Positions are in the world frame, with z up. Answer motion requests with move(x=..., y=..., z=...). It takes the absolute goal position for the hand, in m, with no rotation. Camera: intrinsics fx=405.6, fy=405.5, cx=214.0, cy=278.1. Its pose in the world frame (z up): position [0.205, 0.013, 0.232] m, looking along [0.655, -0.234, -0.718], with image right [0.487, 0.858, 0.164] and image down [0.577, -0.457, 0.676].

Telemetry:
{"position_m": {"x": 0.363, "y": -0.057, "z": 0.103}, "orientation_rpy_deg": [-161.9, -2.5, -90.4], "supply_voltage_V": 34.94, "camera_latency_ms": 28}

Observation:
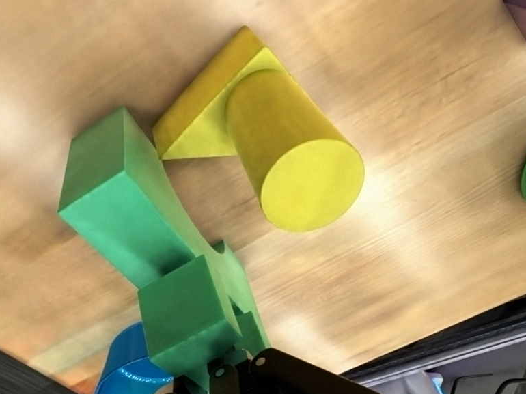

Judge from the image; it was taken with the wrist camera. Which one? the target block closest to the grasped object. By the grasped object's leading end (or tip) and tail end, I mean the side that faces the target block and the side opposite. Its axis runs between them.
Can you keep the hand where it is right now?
move(x=0.363, y=-0.057, z=0.103)
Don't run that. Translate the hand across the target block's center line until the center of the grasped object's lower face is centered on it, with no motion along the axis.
move(x=0.357, y=-0.065, z=0.103)
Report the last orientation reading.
[-161.9, -2.5, -90.4]
